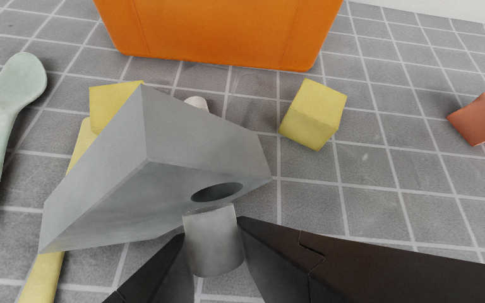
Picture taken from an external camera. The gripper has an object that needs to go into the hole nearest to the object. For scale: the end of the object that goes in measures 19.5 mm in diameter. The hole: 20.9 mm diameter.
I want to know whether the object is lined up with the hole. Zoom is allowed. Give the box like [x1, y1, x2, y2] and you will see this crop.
[150, 170, 280, 300]
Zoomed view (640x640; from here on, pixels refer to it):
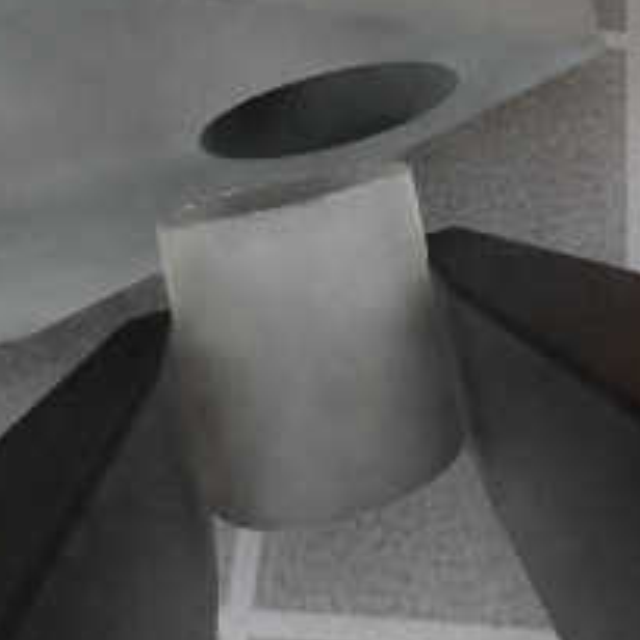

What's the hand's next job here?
Swing the object's back end 19 degrees closer to the camera, pivoting on its leading end. Shift the object 4.8 mm right. Then guide it straight in.
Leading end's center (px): (284, 191)
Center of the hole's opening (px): (332, 113)
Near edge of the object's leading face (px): (282, 208)
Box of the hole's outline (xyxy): [198, 61, 458, 159]
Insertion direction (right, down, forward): [-0.26, -0.87, 0.42]
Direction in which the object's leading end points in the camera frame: [-0.20, -0.97, 0.11]
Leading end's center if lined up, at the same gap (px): (346, 176)
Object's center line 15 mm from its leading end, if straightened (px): (326, 397)
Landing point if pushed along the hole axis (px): (272, 128)
